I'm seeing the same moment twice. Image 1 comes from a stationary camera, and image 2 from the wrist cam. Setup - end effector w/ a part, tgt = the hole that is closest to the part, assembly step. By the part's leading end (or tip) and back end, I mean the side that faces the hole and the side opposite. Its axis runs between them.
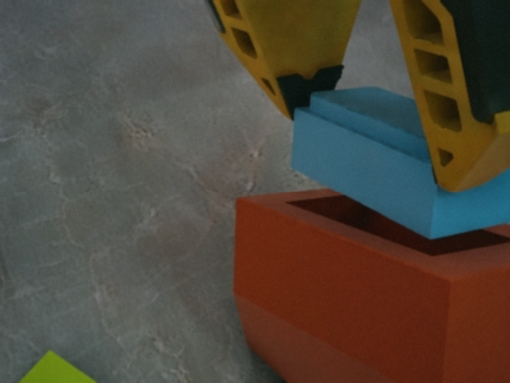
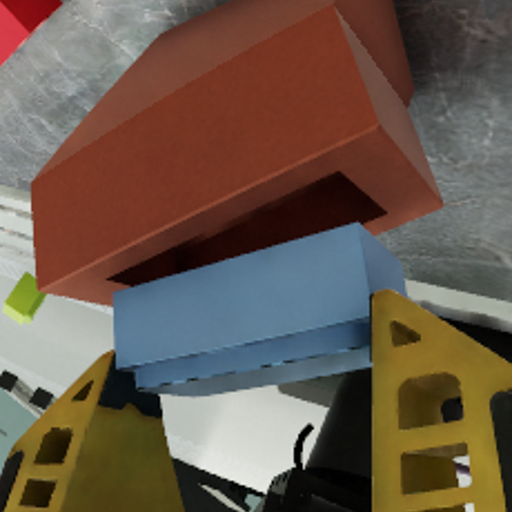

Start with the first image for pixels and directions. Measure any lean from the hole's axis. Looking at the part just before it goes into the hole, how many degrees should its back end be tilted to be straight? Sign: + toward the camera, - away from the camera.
-7°

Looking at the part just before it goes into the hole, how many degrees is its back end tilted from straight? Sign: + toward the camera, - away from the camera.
+7°

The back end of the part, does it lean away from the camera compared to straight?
No

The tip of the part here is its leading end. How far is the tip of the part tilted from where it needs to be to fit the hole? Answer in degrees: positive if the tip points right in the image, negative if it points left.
-2°

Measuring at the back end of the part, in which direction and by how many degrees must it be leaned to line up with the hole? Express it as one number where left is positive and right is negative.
+2°

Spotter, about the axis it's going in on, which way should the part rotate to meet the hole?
Counterclockwise
